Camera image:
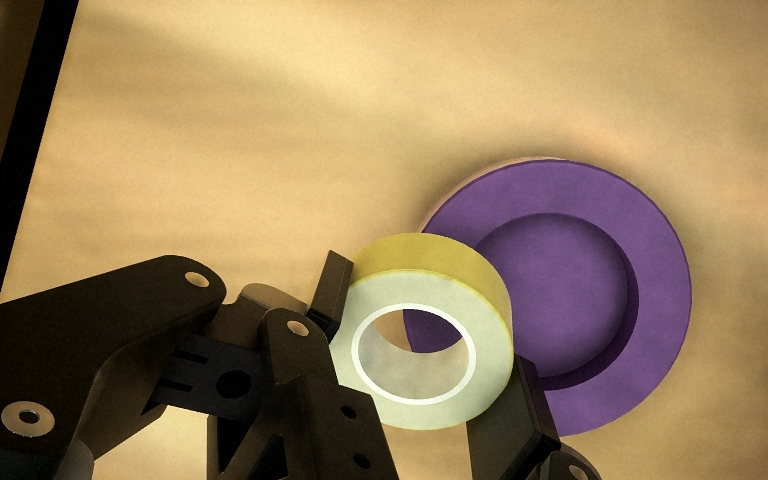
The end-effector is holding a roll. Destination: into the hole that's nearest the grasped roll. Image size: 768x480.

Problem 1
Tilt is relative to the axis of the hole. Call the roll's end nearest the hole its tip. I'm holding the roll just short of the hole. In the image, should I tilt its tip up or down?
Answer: Down
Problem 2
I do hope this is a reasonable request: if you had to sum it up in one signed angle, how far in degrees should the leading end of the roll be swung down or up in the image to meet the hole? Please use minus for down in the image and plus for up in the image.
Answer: -19°
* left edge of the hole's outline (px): (453, 302)
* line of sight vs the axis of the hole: 17°
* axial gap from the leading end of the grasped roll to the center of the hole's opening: 20.9 mm
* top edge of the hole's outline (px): (549, 212)
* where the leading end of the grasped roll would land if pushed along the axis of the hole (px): (420, 292)
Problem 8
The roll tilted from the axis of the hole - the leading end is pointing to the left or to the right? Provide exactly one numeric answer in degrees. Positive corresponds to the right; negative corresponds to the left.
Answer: +5
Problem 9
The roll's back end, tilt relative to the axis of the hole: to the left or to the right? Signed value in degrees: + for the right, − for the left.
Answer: -5
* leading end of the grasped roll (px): (420, 311)
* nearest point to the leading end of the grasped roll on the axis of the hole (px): (560, 324)
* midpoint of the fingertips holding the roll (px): (410, 334)
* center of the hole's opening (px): (545, 303)
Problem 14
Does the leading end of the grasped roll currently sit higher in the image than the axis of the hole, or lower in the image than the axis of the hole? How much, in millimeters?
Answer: higher, 2.7 mm
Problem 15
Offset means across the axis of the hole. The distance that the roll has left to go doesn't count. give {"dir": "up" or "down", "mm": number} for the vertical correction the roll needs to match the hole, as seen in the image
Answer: {"dir": "down", "mm": 2.7}
